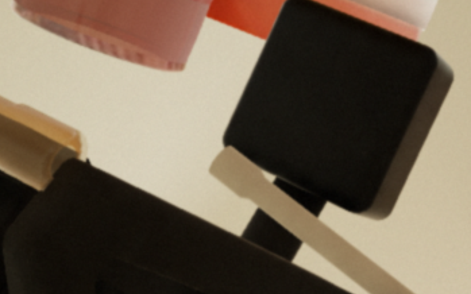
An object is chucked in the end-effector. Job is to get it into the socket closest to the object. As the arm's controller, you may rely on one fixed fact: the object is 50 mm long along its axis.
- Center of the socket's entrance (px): (62, 162)
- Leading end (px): (218, 158)
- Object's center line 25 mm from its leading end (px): (385, 288)
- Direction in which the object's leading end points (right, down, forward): [-0.77, -0.60, 0.22]
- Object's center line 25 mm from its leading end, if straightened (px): (405, 236)
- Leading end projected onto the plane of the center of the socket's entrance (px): (81, 101)

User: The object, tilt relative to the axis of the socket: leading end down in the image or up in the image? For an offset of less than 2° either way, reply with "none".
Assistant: Up

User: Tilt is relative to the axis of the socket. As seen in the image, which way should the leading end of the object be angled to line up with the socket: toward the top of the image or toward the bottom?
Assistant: bottom

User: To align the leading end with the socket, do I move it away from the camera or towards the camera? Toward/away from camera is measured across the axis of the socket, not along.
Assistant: Away

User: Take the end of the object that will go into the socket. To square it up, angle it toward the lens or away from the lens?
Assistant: Away from the lens

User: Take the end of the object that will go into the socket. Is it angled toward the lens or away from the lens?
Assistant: Toward the lens
